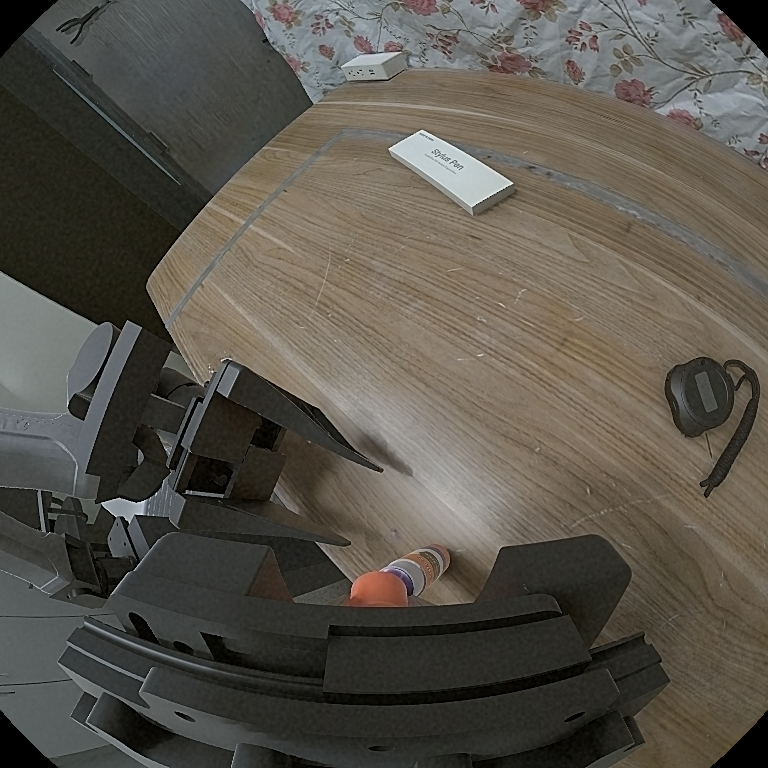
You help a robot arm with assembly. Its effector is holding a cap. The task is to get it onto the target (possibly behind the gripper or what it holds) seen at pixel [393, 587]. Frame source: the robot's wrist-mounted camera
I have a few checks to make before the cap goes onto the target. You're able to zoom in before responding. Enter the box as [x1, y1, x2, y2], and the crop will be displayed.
[300, 520, 420, 640]
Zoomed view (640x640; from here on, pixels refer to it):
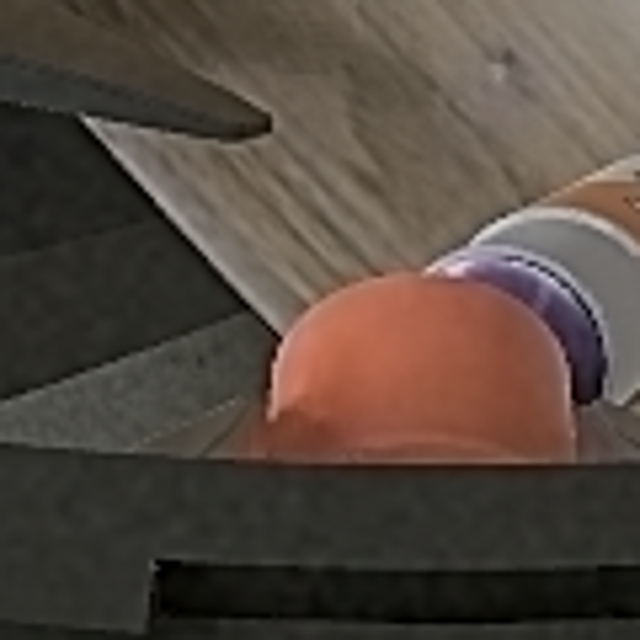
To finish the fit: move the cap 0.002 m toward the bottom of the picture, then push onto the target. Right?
No. Tilt the cap's back end 20 degrees to the left and 22 degrees toward the top of the picture, pivoting on its leading end. Then make that move, and slide it straight on.
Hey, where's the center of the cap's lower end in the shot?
(420,388)
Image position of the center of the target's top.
(499,358)
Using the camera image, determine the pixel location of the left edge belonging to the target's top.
(386,348)
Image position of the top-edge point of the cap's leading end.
(420,271)
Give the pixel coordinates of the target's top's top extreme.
(499,245)
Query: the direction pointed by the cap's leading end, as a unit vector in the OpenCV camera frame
[-0.02, -0.05, 1.00]
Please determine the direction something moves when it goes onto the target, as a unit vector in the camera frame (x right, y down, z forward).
[0.36, 0.31, 0.88]
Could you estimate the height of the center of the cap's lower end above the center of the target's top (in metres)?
0.021
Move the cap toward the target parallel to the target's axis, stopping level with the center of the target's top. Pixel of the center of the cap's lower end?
(499,339)
